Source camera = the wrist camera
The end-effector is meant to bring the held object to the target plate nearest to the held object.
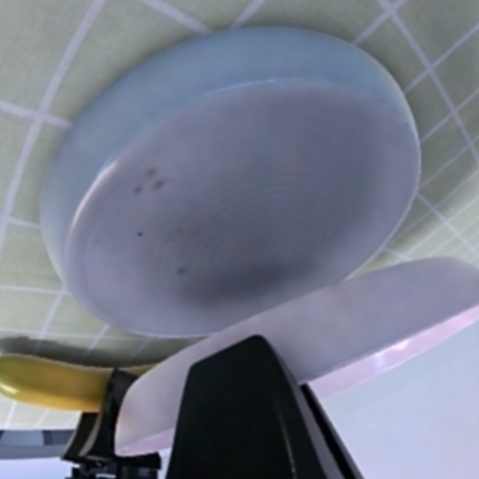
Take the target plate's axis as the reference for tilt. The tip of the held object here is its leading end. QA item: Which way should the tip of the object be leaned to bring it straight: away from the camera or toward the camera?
The tip should be leaned 4° away from the camera.
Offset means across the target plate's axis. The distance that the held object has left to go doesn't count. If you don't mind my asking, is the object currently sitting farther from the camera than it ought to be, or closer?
farther
